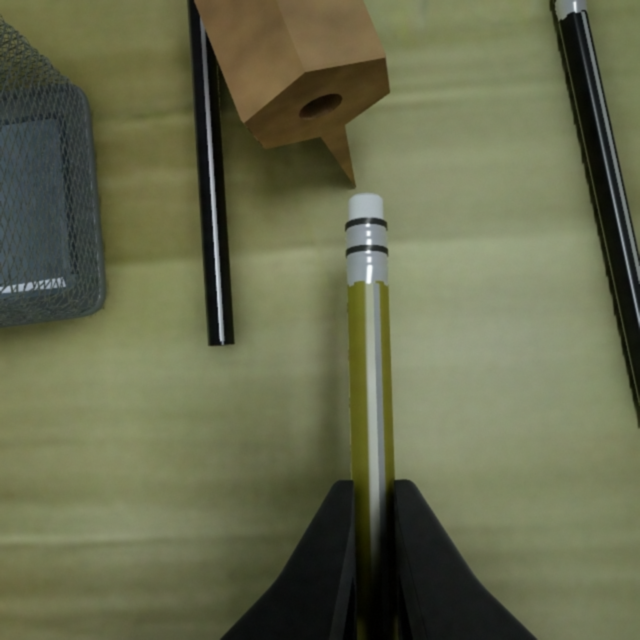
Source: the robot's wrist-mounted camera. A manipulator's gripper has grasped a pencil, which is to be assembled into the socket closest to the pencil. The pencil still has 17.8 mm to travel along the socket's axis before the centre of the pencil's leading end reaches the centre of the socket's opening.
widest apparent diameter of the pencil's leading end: 35 px
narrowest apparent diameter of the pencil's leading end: 13 px
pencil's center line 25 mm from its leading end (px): [368, 328]

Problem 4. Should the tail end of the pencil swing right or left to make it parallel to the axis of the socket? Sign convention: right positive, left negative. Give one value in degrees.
19
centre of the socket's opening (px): [320, 107]
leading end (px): [365, 198]
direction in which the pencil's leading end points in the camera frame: [-0.01, -0.98, 0.18]

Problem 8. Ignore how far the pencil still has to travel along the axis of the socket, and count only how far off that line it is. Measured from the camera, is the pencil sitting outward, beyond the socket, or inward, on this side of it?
Outward

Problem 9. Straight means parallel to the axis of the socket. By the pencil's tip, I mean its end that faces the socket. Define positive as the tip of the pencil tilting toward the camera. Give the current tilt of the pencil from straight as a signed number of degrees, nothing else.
-9
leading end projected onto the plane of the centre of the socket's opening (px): [331, 113]
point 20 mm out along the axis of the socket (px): [360, 205]
